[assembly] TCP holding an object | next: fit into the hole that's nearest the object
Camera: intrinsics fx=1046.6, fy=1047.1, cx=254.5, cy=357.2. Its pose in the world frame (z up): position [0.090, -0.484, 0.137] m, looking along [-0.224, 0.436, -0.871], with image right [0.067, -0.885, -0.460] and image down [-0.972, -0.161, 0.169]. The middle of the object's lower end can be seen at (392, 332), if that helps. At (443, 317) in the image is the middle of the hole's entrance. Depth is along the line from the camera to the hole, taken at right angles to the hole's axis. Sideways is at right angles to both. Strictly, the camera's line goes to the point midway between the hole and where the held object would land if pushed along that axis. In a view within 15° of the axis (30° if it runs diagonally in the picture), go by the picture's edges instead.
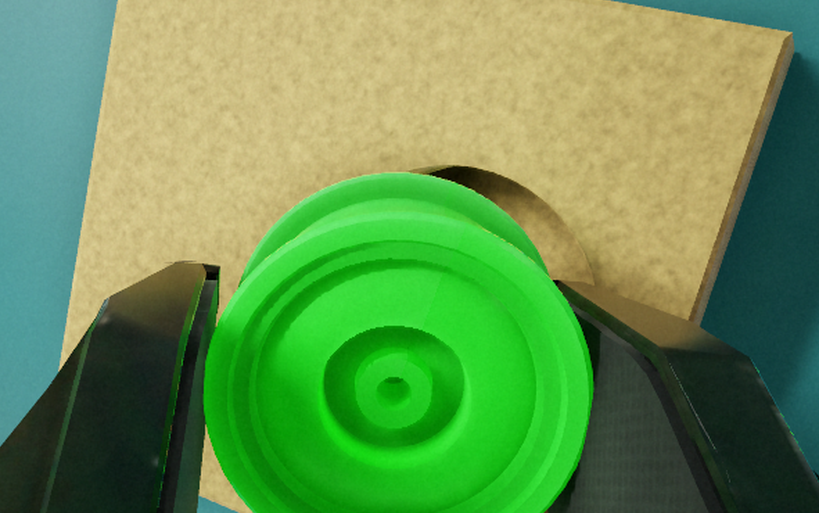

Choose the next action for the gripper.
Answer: Tilt the object's tail end 17° toward the top of the picture and 15° away from the viewer, pivoting on its leading end. Move the object 1 mm toward the bottom of the picture and 1 mm toward the viewer. Then push it straight in.
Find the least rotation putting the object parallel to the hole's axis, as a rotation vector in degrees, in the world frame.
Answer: [-21, 7, 0]
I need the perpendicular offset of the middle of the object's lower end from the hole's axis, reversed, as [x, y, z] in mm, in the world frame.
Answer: [0.1, -1.6, 0.0]
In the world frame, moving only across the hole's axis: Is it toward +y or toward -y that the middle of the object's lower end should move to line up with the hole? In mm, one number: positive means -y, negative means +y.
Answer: 2
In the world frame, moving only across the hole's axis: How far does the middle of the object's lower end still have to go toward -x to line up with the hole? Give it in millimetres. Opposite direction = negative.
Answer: 0
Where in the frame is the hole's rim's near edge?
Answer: (585, 255)
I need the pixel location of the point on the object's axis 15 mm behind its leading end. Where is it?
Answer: (393, 382)
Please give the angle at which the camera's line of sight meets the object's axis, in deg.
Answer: 18
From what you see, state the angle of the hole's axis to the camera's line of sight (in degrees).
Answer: 19
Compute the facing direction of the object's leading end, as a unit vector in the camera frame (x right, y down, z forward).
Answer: [0.12, -0.33, 0.94]
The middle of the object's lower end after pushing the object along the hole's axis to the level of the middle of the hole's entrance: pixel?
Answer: (430, 315)
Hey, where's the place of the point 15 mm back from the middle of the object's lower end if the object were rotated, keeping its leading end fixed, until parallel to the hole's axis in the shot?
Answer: (336, 356)
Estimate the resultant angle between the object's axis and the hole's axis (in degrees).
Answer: 22
